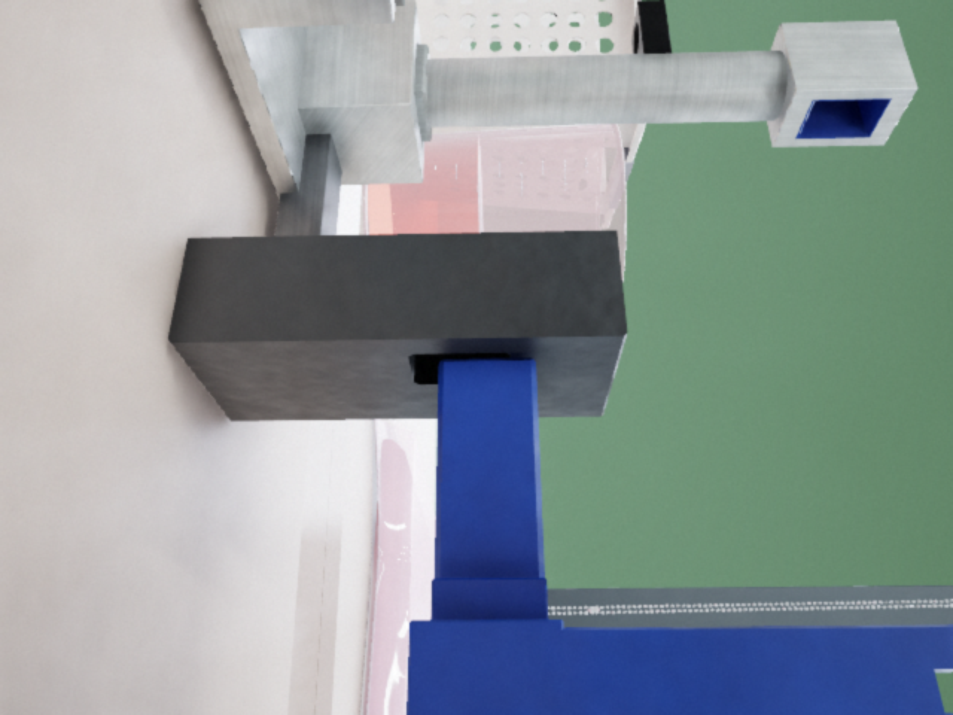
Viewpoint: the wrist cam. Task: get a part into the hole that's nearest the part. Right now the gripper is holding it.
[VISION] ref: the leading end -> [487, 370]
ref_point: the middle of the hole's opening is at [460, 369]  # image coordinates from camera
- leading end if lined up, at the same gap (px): [460, 374]
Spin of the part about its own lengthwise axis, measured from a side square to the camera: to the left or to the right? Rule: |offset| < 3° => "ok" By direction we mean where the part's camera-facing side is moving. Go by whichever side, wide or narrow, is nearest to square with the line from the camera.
ok
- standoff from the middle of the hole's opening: 1.2 mm
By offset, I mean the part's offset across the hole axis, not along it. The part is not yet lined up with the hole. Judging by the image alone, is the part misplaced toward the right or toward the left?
Toward the right
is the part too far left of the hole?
no
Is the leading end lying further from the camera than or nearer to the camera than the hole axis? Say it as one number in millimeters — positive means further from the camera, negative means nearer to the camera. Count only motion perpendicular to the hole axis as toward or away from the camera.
-1.8
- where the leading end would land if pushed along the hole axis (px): [487, 364]
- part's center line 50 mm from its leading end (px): [490, 647]
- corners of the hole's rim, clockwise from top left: [407, 354], [511, 352], [510, 383], [414, 384]
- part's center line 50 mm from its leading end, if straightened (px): [490, 646]
